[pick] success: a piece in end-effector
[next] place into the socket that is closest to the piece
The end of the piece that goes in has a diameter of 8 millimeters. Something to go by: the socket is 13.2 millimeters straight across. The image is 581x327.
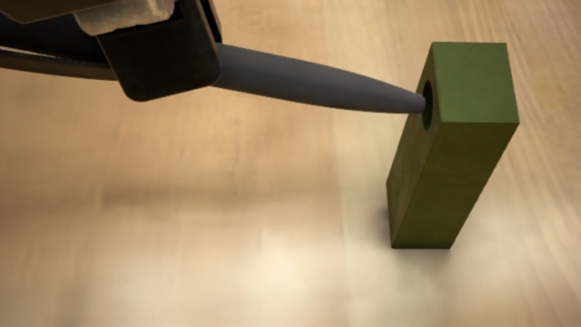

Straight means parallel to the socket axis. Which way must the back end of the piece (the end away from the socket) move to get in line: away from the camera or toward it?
Away from the camera

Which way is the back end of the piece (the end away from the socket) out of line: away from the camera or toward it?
Toward it

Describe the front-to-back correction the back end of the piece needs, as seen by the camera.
Leaning away from the camera

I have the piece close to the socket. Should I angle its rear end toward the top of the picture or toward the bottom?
Bottom

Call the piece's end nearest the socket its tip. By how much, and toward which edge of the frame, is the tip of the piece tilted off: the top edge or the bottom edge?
9° toward the bottom edge

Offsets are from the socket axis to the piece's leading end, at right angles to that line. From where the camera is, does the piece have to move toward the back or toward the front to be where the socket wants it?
back

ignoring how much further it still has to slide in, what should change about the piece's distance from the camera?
make it farther
